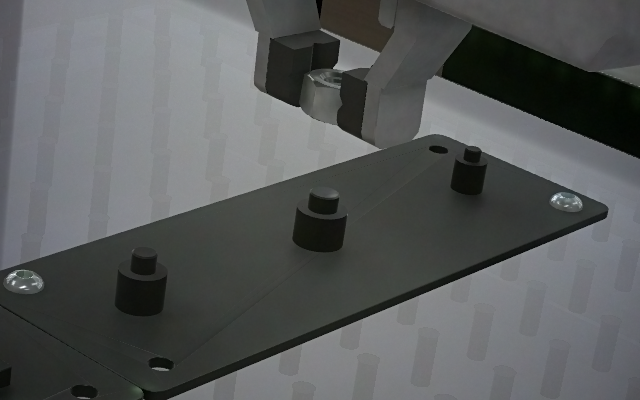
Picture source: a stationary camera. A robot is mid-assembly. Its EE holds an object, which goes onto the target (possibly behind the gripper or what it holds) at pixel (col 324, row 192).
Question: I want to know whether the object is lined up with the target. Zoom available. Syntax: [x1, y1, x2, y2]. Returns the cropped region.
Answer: [240, 80, 420, 260]
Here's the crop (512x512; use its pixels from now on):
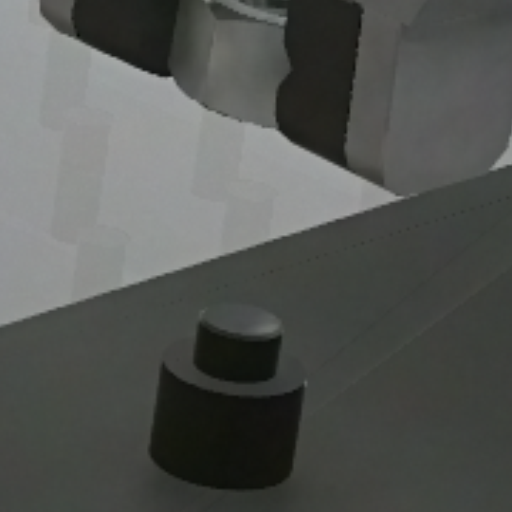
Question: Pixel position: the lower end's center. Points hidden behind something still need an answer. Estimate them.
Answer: (273, 99)
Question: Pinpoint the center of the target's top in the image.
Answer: (241, 319)
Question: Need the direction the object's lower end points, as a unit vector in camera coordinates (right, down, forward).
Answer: [-0.18, 0.92, 0.34]
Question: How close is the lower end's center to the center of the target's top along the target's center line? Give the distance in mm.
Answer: 23.4 mm
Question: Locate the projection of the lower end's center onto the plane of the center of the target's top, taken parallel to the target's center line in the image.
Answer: (240, 322)
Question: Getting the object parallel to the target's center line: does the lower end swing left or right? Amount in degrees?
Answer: 2° right
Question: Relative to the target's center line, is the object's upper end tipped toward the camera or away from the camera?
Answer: Away
